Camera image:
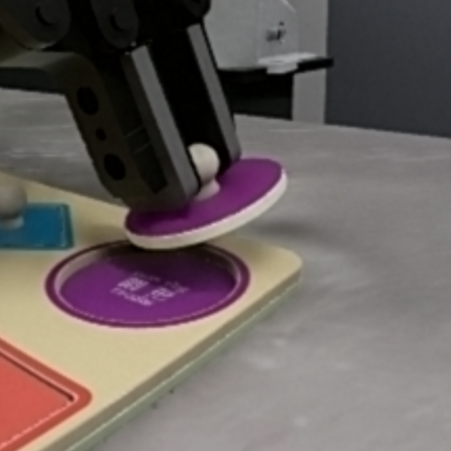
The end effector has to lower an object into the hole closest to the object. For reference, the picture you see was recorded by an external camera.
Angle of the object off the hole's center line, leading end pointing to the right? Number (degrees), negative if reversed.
18
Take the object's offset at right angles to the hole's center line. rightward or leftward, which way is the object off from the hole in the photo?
rightward
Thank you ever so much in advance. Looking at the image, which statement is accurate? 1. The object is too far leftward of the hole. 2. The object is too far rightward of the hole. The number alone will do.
2
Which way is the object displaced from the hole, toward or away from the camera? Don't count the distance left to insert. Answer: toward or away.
away
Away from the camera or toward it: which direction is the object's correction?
Toward the camera.
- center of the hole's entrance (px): (147, 276)
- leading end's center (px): (206, 205)
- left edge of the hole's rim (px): (57, 277)
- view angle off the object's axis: 70°
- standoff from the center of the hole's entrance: 13.0 mm
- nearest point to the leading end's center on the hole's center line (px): (143, 225)
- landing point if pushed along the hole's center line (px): (207, 252)
